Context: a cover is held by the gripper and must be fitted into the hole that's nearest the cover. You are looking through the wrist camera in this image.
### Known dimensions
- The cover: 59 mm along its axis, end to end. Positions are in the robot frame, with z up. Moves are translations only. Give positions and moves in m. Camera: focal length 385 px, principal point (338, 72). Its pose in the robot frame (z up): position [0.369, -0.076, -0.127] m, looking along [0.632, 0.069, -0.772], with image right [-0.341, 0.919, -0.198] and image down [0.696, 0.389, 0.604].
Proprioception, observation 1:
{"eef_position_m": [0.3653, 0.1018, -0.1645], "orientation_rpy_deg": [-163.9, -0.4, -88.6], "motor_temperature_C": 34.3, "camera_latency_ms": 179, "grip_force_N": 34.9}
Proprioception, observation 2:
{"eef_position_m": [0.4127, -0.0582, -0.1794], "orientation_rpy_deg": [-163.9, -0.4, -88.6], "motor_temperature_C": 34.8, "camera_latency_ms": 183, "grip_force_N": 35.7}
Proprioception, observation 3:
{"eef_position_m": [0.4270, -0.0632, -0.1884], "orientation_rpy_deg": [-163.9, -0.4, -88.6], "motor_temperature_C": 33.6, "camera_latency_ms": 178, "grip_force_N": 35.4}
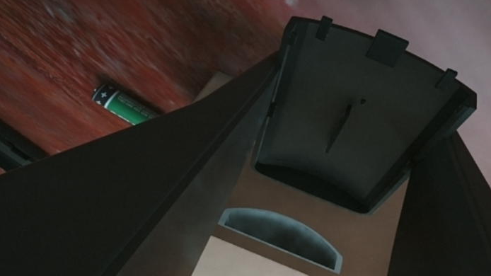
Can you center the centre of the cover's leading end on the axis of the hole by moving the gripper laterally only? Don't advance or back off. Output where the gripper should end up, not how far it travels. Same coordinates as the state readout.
[0.4270, -0.0630, -0.1879]
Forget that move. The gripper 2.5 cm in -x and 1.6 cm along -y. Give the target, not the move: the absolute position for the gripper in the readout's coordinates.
[0.4020, -0.0792, -0.1884]
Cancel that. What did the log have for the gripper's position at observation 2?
[0.4127, -0.0582, -0.1794]
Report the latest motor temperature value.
33.6 C
